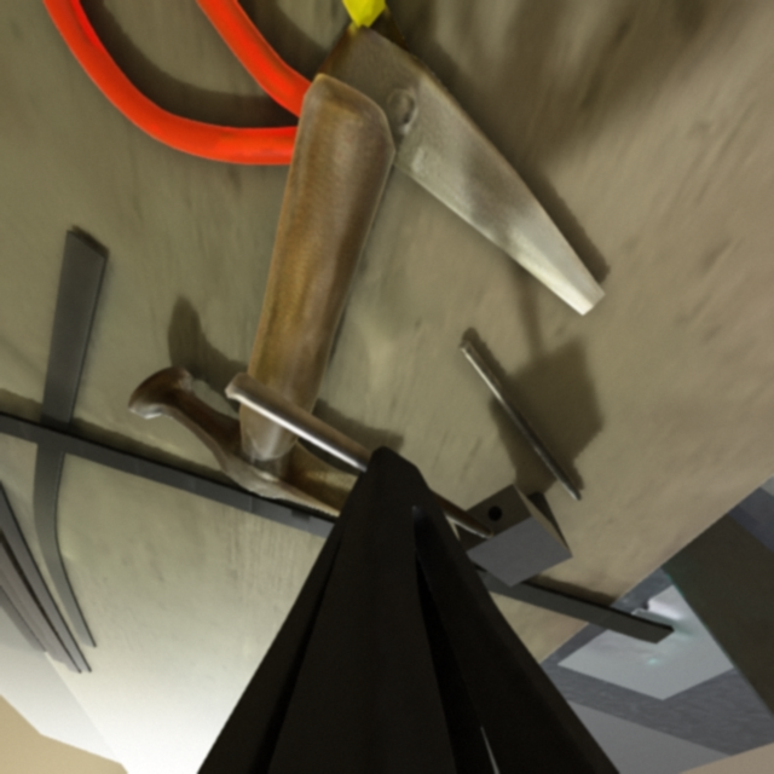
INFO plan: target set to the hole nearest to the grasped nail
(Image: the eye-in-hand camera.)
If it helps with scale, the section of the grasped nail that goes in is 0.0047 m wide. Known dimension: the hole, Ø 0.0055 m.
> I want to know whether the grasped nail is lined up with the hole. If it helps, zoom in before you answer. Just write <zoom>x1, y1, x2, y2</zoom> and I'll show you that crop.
<zoom>420, 470, 550, 600</zoom>
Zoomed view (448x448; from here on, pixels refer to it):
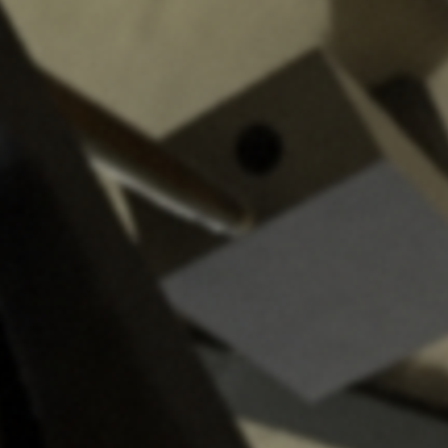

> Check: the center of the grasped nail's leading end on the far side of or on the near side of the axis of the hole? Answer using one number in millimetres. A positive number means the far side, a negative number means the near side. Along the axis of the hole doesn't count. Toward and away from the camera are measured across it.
-3.1

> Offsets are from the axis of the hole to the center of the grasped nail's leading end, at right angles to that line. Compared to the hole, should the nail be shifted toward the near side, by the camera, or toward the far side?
Toward the far side, 3.1 mm.

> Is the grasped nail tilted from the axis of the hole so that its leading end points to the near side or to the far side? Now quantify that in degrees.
far side, 5 deg

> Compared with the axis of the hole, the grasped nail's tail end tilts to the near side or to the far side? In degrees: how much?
near side, 5 deg

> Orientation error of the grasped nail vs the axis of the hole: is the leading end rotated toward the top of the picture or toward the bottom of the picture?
up

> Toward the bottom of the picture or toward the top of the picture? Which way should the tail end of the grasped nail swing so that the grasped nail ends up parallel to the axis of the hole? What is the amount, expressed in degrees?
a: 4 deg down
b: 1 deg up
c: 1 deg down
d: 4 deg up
d

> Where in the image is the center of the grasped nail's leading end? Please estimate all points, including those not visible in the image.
[236, 216]

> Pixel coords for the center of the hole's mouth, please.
[258, 148]

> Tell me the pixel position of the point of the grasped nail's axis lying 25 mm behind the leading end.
[103, 137]

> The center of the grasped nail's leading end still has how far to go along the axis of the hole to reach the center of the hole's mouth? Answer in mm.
1.0 mm

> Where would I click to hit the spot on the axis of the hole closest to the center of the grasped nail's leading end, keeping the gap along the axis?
[253, 144]

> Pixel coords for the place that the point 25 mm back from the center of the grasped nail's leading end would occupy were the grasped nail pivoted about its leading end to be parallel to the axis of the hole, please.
[99, 104]

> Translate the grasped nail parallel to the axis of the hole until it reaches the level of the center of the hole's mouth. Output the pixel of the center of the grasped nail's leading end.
[241, 221]
